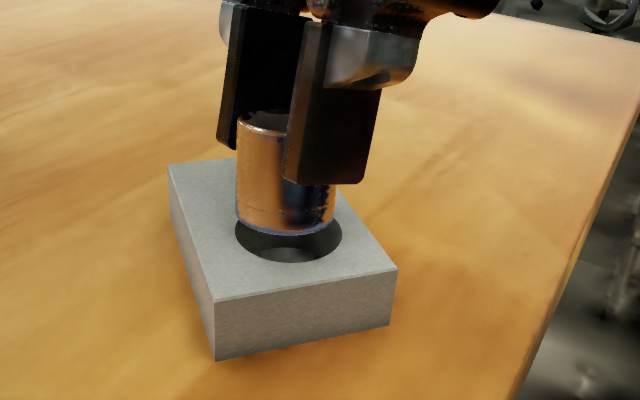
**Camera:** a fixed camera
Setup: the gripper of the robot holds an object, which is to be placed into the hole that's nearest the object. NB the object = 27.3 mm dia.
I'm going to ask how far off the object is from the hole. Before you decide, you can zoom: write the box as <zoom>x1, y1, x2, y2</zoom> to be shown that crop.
<zoom>160, 90, 360, 290</zoom>
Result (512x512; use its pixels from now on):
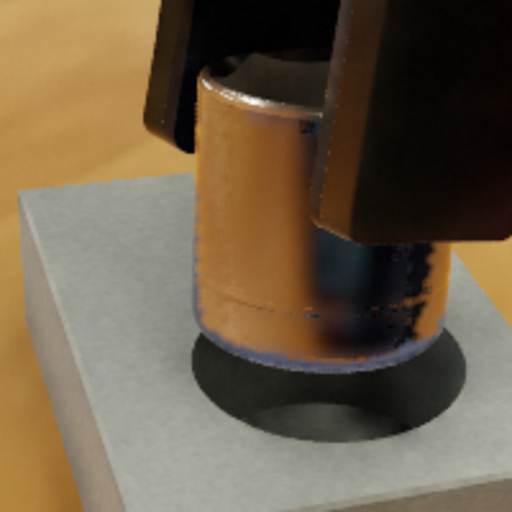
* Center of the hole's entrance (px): (329, 359)
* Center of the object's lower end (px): (318, 328)
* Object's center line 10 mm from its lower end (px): (323, 241)
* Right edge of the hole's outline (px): (466, 366)
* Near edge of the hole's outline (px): (326, 442)
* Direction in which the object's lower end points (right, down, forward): [-0.07, 0.94, 0.35]
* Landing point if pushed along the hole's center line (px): (316, 363)
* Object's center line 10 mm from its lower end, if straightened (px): (322, 248)
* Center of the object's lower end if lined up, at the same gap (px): (331, 325)

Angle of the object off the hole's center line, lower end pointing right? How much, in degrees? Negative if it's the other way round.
-0.4

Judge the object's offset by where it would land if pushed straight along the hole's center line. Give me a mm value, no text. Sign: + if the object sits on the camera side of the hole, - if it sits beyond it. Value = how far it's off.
1

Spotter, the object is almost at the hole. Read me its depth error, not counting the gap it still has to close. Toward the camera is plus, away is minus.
+1 mm

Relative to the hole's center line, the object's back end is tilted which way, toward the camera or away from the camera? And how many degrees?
Away, 10.7°

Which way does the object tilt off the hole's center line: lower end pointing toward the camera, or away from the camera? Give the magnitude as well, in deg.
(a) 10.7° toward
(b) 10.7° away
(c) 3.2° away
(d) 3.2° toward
a
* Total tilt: 10.8°
